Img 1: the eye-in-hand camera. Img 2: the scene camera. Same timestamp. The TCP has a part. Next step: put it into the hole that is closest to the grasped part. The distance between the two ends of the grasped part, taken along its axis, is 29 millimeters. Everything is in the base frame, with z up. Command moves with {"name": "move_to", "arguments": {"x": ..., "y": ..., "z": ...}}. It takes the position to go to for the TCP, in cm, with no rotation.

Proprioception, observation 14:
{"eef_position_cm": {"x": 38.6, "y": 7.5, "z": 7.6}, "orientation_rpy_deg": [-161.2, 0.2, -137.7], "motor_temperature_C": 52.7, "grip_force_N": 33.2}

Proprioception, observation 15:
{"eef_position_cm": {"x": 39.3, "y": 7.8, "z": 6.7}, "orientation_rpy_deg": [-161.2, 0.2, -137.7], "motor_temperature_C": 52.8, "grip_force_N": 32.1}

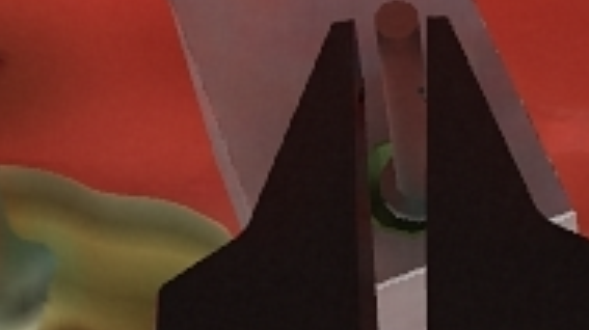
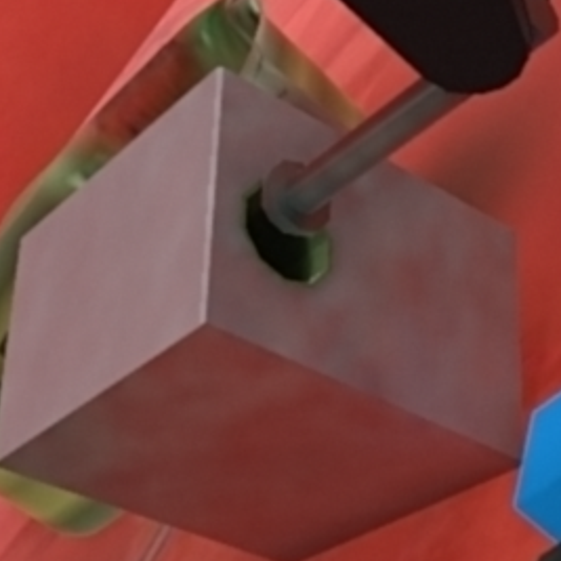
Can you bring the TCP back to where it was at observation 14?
{"name": "move_to", "arguments": {"x": 38.6, "y": 7.5, "z": 7.6}}
